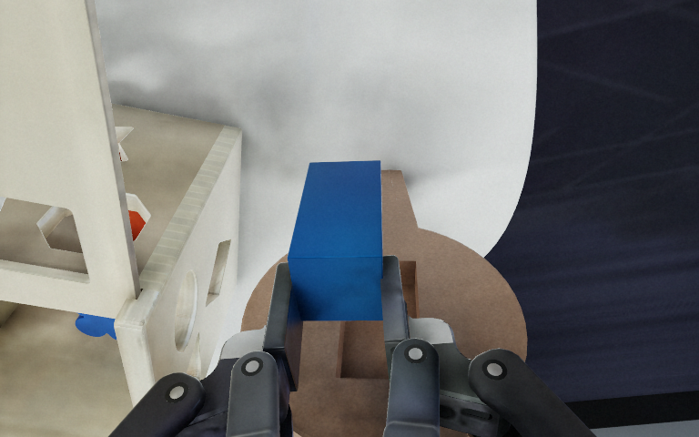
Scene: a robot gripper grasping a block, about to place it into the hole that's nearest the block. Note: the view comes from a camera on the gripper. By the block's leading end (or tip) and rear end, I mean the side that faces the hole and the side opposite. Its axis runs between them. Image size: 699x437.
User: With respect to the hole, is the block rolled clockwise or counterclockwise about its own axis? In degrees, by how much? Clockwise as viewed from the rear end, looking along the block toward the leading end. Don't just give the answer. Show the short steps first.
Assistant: Across its leading end, its midline runs from (308, 263) to (382, 262)
Matched to the hole, that would run from (308, 263) to (382, 263)
So it's rolled about 1° counterclockwise
=> counterclockwise, 1°

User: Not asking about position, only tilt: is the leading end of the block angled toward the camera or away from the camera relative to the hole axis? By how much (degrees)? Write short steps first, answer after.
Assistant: Leading end at (345, 263)
20 mm back along its center line: (342, 222)
If it were straight, that would be at (342, 224)
The difference has a component of 1.7 px away from the camera
At about 1.76 px/mm, that's 1.7 / 1.76 = 1.0 mm
Its rear end leans asin(1.0 / 20) = 3° that way, so its leading end points toward the camera
=> toward, 3°

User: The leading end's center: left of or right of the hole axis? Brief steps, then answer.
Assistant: Leading end at (345, 263), hole at (380, 312)
Gap along the axis ≈ 28.3 mm
Pushed straight in, it lands at (349, 310)
Its miss has a component of 30.4 px left
Scale that way ≈ 2.34 px/mm
Offset = 30.4 / 2.34 = 13.0 mm
=> left

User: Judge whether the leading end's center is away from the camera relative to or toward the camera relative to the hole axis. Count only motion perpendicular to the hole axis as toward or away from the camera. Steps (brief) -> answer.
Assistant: Leading end at (345, 263), hole at (380, 312)
Gap along the axis ≈ 28.3 mm
Pushed straight in, it lands at (349, 310)
Its miss has a component of 4.0 px away from the camera
Scale that way ≈ 1.85 px/mm
Offset = 4.0 / 1.85 = 2.2 mm
=> away

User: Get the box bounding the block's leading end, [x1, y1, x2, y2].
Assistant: [298, 218, 384, 321]

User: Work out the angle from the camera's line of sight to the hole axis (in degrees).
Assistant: 39°

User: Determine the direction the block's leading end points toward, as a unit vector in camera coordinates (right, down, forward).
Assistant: [0.06, 0.80, 0.59]

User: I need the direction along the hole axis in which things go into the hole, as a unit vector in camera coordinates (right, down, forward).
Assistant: [0.06, 0.77, 0.63]

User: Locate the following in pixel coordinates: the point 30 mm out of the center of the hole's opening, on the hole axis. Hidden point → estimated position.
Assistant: (379, 262)
